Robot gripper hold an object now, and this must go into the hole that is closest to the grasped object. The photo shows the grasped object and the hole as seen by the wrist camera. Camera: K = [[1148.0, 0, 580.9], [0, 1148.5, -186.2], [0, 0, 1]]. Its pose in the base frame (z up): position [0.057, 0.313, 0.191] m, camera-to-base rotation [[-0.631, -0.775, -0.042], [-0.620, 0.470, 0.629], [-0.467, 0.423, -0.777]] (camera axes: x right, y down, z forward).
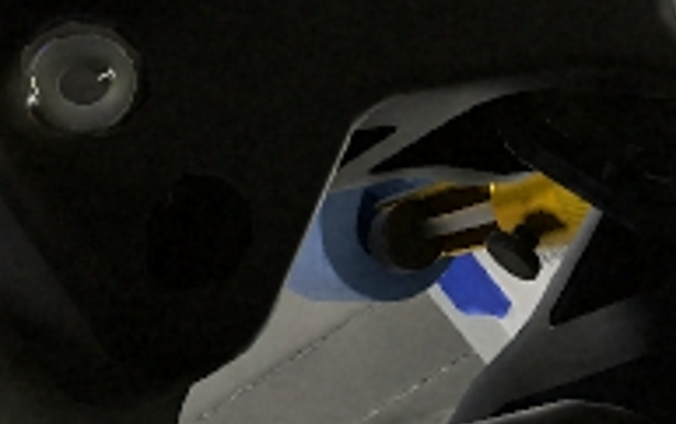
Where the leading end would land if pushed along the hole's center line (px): (397, 235)
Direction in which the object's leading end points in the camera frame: [-0.49, 0.39, 0.78]
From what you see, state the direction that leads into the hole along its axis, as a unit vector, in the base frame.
[0.00, 0.96, -0.26]
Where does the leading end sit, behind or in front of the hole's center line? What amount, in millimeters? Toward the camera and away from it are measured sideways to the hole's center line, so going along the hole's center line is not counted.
Behind, 0.4 mm
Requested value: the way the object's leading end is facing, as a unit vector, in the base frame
[-0.03, 0.98, -0.21]
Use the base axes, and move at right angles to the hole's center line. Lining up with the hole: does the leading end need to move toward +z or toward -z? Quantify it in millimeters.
-z, 1.8 mm
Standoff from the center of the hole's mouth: 2.7 mm
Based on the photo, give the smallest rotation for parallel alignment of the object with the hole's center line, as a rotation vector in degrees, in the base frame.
[-3, 0, -2]
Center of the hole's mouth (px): (393, 218)
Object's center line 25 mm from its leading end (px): (443, 222)
